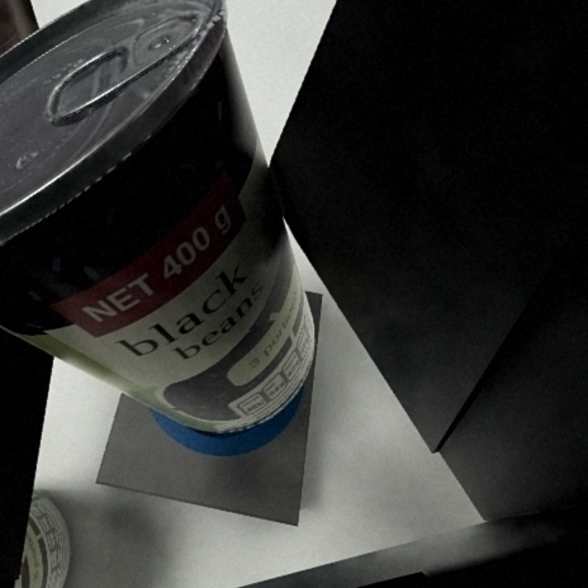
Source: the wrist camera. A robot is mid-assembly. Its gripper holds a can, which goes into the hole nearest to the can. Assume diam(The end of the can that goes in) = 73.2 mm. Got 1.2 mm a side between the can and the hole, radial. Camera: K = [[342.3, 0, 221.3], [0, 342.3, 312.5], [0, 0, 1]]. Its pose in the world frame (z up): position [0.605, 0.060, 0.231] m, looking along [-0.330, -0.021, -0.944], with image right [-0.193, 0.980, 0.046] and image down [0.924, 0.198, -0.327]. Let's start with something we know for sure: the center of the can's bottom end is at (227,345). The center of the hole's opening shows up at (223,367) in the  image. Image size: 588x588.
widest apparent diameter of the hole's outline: 133 px
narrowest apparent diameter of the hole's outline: 131 px
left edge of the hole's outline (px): (157,367)
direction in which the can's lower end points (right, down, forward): [0.35, 0.49, 0.79]
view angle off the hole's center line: 10°
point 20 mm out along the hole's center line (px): (225,361)
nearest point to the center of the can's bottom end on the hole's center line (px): (230,345)
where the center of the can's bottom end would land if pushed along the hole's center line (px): (221,367)
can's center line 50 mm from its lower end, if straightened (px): (238,303)
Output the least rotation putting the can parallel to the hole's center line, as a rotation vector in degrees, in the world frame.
[-25, 8, 0]
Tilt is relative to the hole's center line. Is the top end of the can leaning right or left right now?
Left
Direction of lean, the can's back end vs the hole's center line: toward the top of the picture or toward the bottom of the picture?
up
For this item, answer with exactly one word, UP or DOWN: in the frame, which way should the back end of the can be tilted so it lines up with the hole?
DOWN
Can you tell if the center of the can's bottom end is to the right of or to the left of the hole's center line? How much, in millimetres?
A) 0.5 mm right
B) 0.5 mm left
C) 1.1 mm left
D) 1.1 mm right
C
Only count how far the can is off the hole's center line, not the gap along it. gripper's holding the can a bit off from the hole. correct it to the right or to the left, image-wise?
to the right
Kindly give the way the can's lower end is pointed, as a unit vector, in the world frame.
[0.13, 0.43, -0.89]
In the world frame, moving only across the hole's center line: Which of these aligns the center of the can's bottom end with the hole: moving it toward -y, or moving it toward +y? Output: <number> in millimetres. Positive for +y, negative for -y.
1.1
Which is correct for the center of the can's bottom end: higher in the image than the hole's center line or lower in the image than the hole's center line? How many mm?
higher, 0.2 mm
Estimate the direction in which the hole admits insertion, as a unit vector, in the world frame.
[0.00, 0.00, -1.00]
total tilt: 27°
